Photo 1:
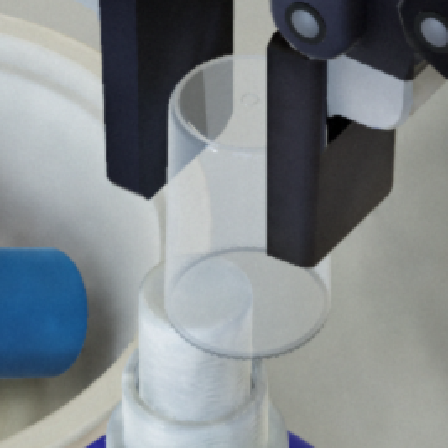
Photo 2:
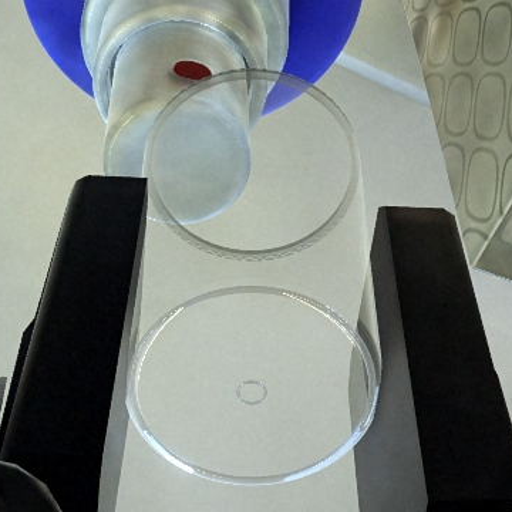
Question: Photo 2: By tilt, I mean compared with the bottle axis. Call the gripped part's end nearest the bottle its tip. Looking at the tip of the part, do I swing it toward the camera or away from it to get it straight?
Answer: Toward
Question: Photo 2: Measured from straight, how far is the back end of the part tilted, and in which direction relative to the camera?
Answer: 2°, toward the camera
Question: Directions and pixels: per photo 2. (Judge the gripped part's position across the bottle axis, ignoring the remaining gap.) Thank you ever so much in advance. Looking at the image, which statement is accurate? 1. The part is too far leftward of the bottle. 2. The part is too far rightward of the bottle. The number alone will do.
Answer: 2
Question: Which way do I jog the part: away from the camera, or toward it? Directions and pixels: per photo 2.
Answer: away
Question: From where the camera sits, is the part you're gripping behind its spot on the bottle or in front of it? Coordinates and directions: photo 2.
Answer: In front
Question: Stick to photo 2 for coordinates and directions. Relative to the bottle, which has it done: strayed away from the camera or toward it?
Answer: toward
